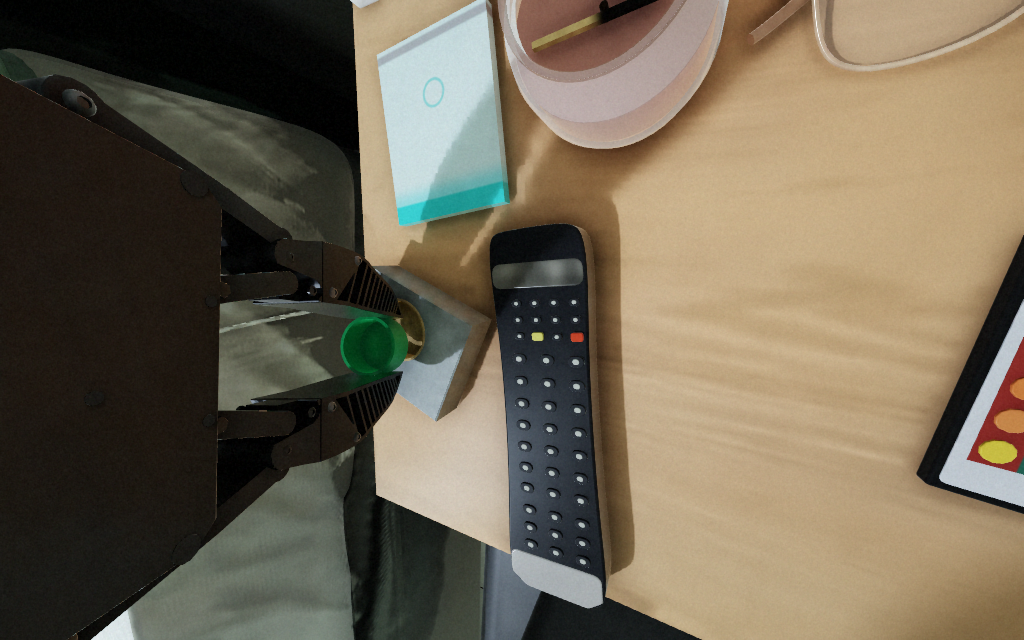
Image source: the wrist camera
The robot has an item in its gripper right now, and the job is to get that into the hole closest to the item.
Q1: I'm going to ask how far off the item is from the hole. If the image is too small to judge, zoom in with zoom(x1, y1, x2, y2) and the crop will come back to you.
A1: zoom(340, 310, 470, 440)
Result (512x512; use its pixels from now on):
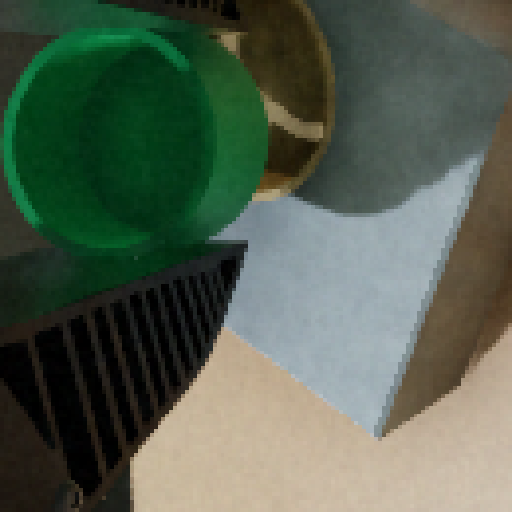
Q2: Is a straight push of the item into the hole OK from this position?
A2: Not yet. Tilt the item's rear end 7.5 degrees down in the image and 17.2 degrees farther from the camera, pivoting on its leading end. Move the item 5.6 mm up in the image and 8.5 mm closer to the camera. Then slide it straight in.
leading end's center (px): [172, 138]
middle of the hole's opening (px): [235, 79]
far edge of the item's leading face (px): [76, 159]
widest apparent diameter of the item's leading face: 219 px
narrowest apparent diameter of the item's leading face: 198 px
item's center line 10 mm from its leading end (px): [130, 140]
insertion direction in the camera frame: [0.43, -0.15, 0.89]
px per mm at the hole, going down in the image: 7.2
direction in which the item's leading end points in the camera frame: [0.19, 0.04, 0.98]
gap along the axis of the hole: 5.8 mm
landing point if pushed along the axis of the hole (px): [204, 129]
